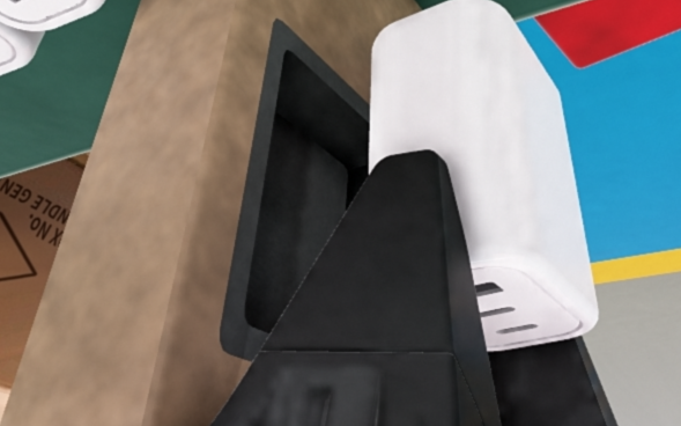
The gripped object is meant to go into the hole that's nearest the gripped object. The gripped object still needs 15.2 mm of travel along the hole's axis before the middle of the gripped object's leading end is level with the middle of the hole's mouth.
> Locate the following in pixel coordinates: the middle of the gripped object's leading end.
(411, 198)

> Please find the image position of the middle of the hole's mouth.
(342, 217)

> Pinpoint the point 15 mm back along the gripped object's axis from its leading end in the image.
(480, 178)

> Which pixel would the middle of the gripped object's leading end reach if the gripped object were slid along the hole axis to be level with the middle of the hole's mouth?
(347, 213)

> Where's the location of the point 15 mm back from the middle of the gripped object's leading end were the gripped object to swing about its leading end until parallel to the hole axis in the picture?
(481, 181)

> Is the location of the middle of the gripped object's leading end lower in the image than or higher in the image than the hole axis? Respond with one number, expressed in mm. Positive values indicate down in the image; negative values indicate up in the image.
0

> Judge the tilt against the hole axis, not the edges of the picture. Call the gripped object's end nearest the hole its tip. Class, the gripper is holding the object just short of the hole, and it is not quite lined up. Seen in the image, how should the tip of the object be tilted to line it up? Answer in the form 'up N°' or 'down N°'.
up 2°

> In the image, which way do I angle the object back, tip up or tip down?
Tip up

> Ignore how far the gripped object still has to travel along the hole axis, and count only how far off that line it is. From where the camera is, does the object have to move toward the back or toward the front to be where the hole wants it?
front

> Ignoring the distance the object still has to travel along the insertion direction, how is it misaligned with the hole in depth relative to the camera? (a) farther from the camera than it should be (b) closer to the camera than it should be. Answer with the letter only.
a

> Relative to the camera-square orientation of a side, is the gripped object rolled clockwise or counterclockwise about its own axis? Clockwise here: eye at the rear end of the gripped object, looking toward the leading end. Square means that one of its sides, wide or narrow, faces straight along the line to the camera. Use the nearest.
Clockwise
